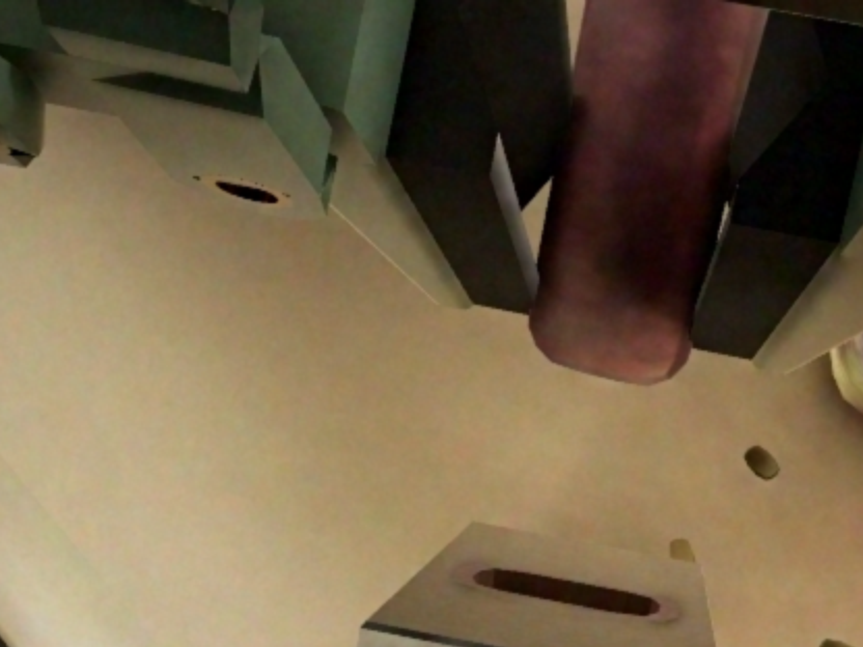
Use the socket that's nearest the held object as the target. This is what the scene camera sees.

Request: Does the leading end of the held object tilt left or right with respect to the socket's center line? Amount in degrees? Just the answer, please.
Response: left, 1°
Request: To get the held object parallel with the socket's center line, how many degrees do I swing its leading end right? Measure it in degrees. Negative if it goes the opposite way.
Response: 1
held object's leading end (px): (605, 378)
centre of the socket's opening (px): (567, 591)
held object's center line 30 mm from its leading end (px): (661, 91)
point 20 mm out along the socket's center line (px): (599, 416)
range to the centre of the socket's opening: 12.8 cm
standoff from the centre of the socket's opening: 24 mm
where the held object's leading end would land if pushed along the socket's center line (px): (567, 586)
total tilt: 1°
